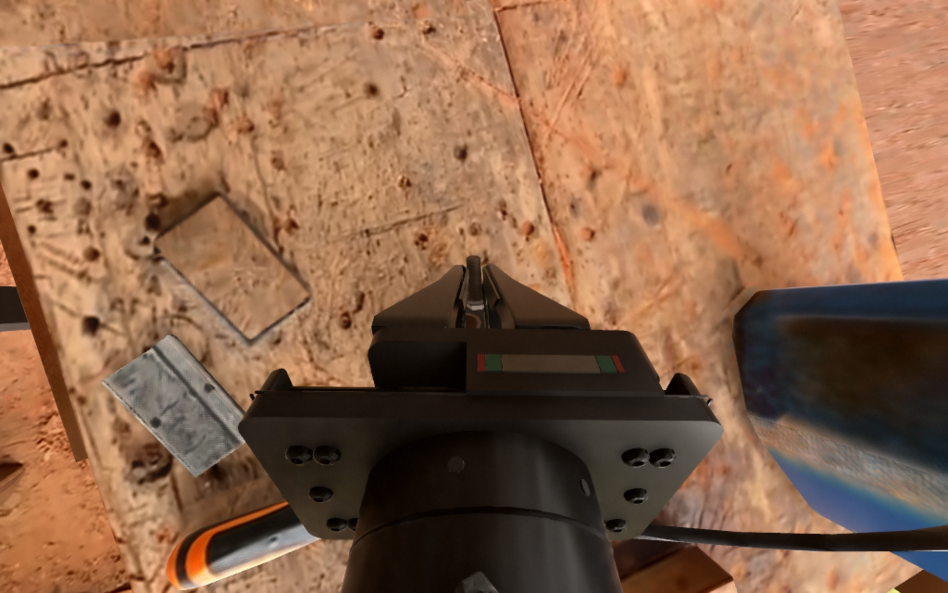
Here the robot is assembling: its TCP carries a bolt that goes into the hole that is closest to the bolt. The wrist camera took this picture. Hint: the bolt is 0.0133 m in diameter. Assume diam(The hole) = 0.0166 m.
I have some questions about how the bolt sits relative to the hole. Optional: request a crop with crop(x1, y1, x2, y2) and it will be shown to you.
crop(410, 210, 550, 350)
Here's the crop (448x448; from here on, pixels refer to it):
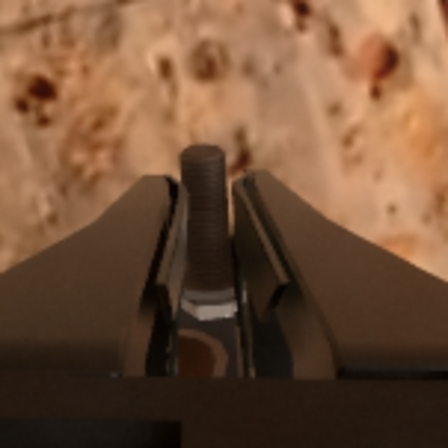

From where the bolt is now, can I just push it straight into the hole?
Not yet. Tilt the bolt's rear end 4 deg left and 7 deg toward the camera, pivoting on its leading end. Move the bolt 9 mm left and 3 mm toward the camera. Then guide it straight in.
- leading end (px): (212, 307)
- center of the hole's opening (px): (165, 366)
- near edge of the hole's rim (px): (169, 398)
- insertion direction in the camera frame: [0.13, 0.83, 0.54]
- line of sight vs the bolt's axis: 62 deg
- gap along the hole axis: 8 mm
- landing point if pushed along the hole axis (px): (218, 347)
